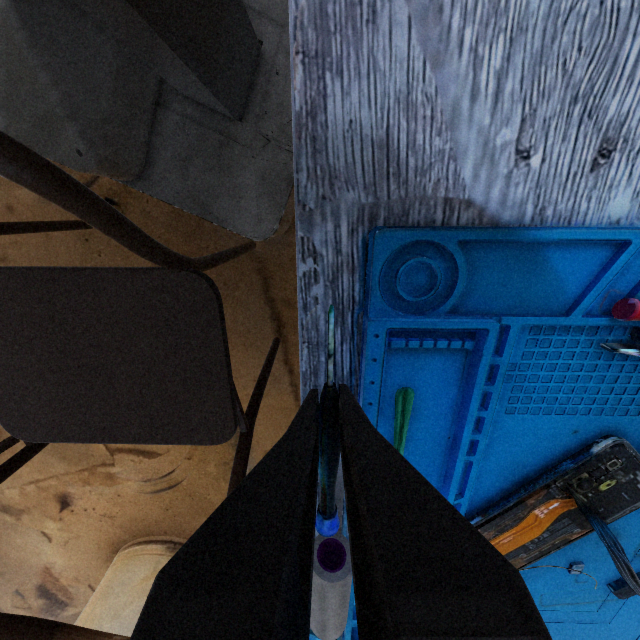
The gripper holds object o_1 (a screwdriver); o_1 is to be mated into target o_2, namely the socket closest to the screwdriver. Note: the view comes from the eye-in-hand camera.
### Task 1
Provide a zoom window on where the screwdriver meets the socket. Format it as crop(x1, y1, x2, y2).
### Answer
crop(260, 460, 400, 600)
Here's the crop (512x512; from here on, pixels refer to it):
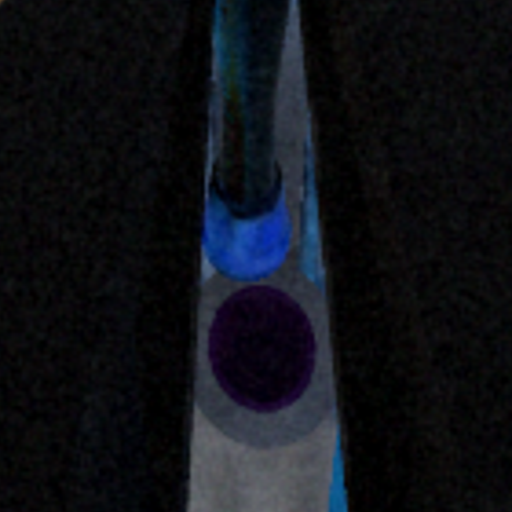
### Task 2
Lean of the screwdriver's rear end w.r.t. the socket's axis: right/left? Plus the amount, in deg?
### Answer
left, 1 degree
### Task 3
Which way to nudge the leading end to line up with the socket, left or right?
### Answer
right
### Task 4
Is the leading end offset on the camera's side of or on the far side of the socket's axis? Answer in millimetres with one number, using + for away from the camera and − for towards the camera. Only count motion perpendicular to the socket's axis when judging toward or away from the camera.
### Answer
0.1
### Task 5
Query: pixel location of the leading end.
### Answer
(245, 235)
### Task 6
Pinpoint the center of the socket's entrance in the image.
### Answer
(262, 345)
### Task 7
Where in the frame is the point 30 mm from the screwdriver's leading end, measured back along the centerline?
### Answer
(248, 83)
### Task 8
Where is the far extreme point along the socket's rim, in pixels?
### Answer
(264, 293)
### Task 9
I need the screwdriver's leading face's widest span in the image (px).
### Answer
98 px
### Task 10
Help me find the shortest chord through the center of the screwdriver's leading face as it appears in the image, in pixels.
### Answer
90 px
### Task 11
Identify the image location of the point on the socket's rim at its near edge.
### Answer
(259, 402)
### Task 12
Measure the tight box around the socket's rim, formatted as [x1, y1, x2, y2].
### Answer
[215, 293, 308, 402]
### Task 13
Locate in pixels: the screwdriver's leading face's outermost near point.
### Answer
(241, 286)
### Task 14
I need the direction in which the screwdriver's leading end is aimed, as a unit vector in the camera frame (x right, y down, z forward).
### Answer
[0.00, 0.93, 0.36]
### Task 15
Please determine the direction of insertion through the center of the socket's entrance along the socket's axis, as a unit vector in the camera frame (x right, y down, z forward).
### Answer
[-0.03, 0.93, 0.36]
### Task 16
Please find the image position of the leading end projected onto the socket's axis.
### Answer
(269, 239)
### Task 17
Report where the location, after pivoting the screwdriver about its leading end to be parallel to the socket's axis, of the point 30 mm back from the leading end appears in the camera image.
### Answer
(253, 83)
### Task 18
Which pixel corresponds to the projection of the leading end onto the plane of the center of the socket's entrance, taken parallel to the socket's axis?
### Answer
(239, 341)
